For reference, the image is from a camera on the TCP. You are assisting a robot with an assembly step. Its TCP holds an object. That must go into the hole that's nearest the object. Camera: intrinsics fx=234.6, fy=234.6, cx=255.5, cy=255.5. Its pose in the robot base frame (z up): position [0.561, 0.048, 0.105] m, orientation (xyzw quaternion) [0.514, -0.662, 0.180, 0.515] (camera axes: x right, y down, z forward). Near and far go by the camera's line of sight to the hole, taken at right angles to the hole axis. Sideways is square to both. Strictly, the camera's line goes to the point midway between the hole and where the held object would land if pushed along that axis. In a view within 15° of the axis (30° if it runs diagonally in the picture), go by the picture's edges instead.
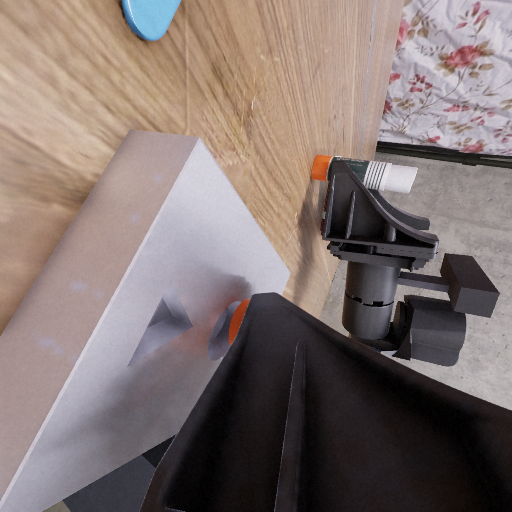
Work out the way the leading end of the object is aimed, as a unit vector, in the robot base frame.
[-0.25, 0.00, -0.97]
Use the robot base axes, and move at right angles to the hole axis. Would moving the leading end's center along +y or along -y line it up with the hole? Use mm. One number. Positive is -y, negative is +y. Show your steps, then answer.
Move toward the bottom of the picture ≈ 5.7 mm, along [-0.62, 0.79, 0.00]
Move to the far side ≈ 0.4 mm, along [-0.79, -0.62, 0.00]
y: 5.7 × 0.79 + 0.4 × -0.62 = 4.3 mm
=> -4.3
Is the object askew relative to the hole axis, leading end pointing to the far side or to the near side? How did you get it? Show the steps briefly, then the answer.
If it were straight, the object would be seen about 70° from end-on
It's seen about 59° from end-on
Its tail end leans 70 - 59 = 11° to the near side, so its leading end points to the far side
=> Far side
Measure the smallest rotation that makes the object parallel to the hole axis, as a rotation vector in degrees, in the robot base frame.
[0, -14, 0]
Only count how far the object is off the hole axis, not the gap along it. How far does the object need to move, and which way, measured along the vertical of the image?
5.7 mm toward the bottom
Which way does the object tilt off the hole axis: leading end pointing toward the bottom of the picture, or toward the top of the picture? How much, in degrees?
Down, 9°
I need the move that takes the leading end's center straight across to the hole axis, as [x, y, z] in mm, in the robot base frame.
[-3.9, 4.2, 0.0]
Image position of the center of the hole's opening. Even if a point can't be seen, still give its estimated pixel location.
[227, 330]
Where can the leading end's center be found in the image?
[245, 325]
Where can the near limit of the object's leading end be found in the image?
[231, 319]
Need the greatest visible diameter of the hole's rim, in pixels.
65 px
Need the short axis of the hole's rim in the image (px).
25 px
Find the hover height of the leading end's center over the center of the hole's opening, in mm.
7.8 mm
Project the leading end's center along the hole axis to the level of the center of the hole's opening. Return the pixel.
[232, 319]
